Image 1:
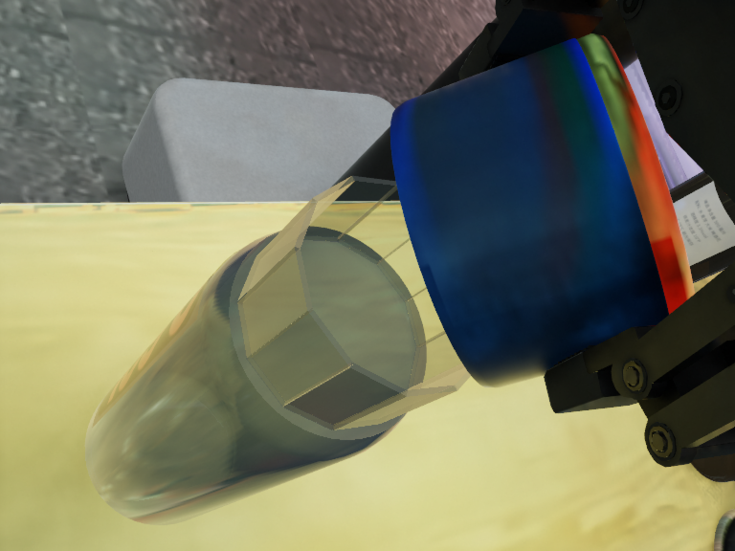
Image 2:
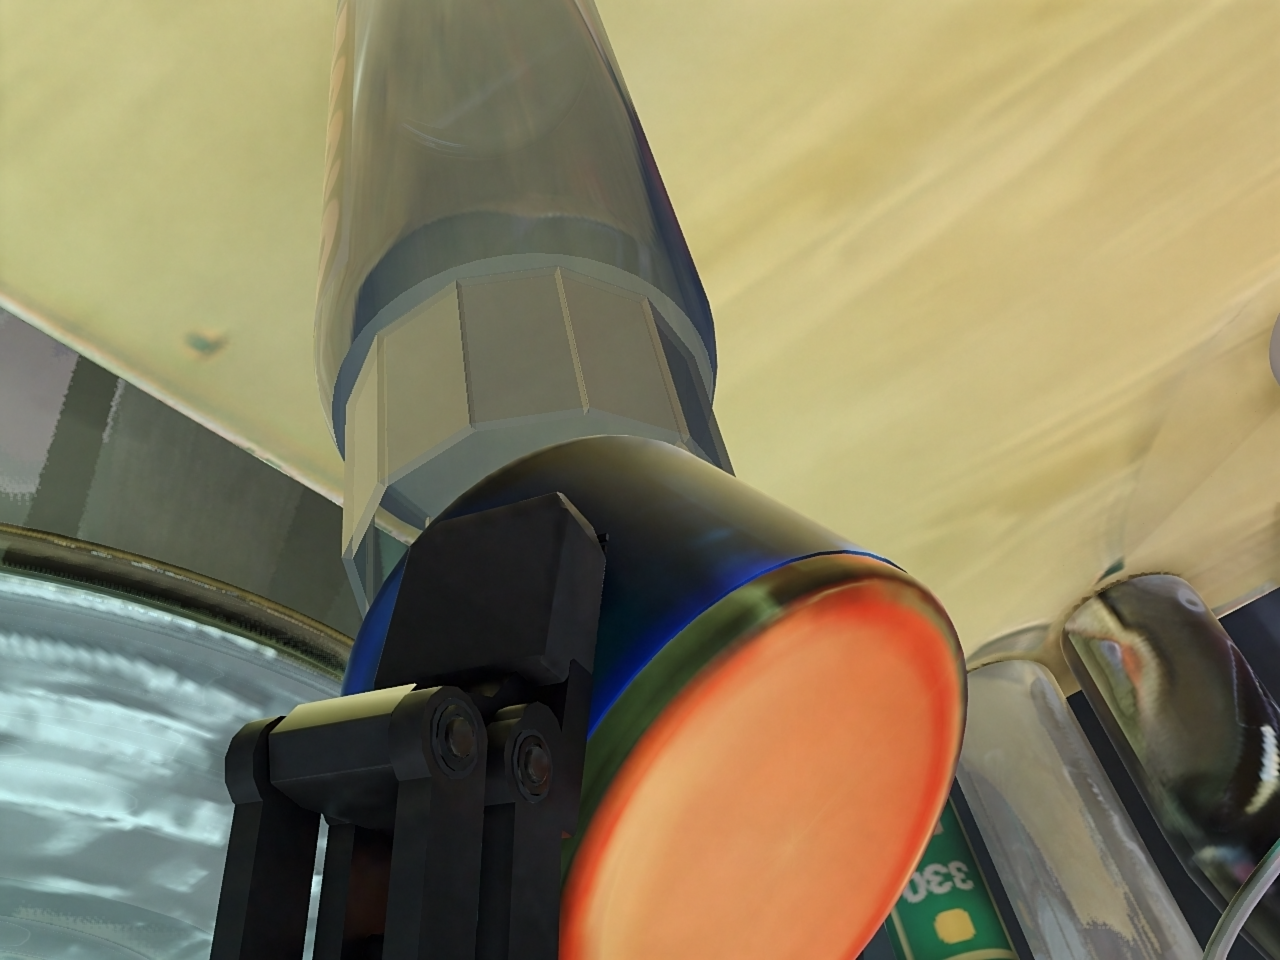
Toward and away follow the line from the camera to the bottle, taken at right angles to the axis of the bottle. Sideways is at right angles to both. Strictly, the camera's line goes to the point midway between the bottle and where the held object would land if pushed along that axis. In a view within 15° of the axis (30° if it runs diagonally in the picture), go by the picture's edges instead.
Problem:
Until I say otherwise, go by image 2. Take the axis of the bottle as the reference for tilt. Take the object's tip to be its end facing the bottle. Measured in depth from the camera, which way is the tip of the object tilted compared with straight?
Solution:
Away from the camera
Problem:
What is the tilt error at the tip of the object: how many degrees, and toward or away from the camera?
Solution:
15.5° away from the camera
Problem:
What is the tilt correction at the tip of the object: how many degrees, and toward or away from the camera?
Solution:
15.5° toward the camera
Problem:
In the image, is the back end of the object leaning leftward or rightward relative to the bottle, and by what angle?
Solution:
Rightward, 29.6°
